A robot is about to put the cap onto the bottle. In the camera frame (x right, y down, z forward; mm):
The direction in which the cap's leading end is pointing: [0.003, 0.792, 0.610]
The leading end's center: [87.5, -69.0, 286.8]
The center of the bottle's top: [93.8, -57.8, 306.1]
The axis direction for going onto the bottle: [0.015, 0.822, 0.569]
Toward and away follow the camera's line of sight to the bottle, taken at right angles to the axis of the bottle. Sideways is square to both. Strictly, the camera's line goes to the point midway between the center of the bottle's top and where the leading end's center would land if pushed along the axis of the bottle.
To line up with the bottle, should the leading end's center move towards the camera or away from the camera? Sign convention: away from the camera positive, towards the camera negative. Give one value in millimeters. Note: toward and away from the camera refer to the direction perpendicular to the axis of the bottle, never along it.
11
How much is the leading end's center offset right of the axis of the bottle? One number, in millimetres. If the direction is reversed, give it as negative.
-3
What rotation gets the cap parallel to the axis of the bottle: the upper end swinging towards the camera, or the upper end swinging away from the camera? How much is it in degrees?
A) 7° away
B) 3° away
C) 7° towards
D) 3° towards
B
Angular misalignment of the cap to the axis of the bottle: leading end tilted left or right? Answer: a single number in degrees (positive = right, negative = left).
-2
